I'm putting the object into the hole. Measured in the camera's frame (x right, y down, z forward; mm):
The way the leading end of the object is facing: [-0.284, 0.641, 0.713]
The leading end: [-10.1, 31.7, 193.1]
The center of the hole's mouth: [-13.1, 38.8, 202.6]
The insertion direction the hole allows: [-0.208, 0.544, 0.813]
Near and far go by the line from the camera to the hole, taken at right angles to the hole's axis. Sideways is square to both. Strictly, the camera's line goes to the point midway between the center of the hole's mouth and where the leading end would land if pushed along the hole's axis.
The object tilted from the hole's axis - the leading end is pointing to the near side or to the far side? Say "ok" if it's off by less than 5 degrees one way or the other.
near side
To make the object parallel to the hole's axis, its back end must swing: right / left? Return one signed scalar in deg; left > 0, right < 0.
2
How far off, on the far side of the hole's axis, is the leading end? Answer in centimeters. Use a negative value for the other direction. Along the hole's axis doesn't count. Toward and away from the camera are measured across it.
0.08
